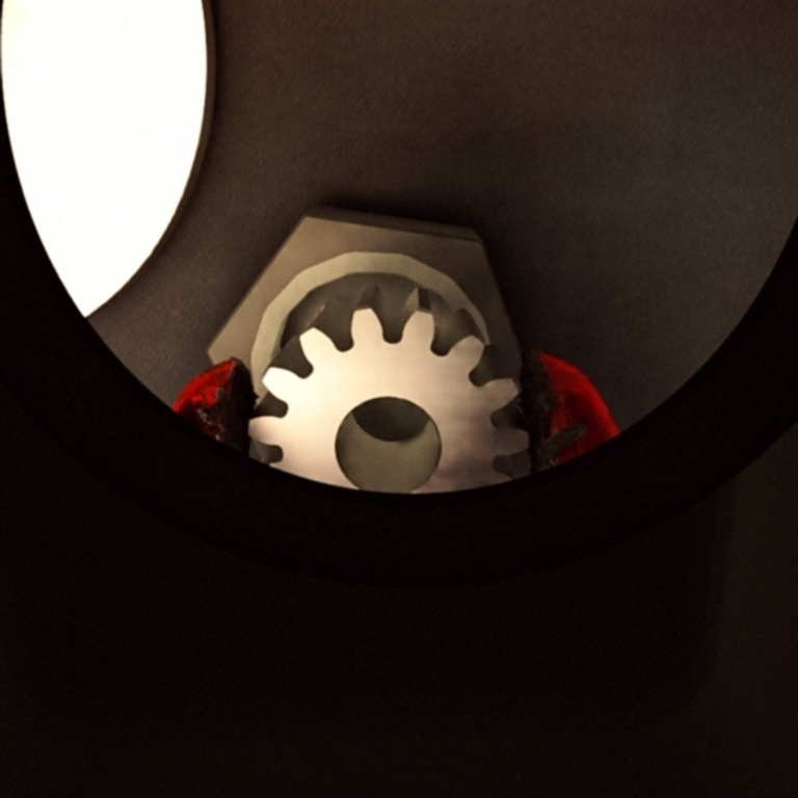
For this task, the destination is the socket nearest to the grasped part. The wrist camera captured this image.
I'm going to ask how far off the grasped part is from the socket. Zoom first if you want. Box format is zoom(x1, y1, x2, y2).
zoom(190, 160, 640, 610)
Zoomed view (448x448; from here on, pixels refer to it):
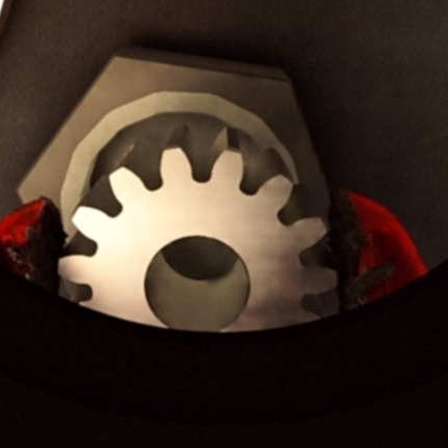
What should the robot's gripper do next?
Tilt the grasped part's back end 4° further from the camera, pivoting on its leading end. Move the grasped part 4.0 mm to the left and 2.0 mm further from the camera. Then guide it straight in.
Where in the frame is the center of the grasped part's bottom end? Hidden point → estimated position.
(201, 240)
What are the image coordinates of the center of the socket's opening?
(182, 213)
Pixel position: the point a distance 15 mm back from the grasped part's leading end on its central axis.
(198, 265)
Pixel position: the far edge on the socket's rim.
(178, 306)
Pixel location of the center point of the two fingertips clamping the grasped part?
(199, 225)
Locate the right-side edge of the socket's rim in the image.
(284, 217)
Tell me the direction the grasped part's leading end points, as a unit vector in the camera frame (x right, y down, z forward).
[0.01, -0.27, 0.96]
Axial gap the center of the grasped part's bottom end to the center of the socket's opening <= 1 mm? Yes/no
No
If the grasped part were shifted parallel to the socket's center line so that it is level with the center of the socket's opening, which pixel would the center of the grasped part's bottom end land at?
(201, 205)
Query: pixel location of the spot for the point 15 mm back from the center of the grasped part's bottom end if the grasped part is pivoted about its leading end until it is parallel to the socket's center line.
(201, 271)
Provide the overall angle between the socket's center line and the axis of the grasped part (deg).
4°
